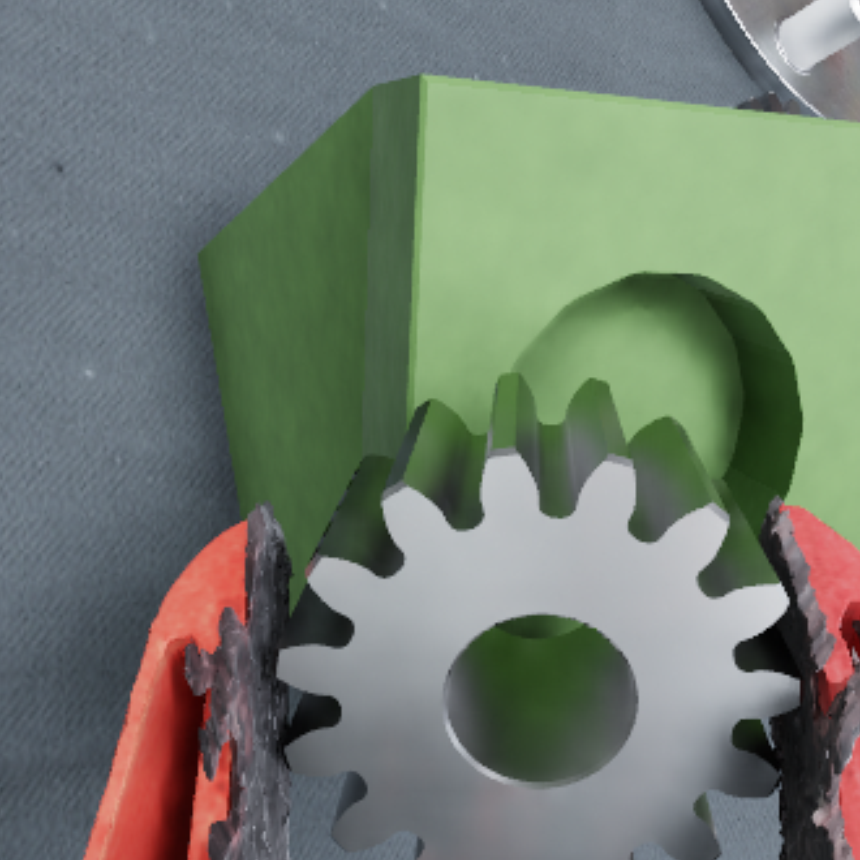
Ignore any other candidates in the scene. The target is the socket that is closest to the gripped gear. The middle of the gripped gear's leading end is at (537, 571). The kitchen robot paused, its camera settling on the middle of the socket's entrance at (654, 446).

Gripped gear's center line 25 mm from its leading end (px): (540, 699)
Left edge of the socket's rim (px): (486, 466)
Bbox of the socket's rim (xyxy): [488, 272, 801, 609]
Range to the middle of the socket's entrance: 13.2 cm
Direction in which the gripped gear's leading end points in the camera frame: [-0.04, -0.26, 0.96]
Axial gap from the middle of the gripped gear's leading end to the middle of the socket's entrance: 19 mm
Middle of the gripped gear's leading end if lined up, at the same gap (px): (730, 490)
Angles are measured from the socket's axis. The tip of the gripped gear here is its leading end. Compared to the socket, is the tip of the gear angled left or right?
Right.
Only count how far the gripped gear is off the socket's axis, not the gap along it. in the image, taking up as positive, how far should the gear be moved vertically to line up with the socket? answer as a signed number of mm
+6 mm
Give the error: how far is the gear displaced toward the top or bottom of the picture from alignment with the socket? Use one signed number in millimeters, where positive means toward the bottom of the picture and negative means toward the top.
+6 mm
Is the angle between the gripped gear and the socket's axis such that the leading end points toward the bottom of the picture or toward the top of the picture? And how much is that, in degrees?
Up, 1°
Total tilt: 20°
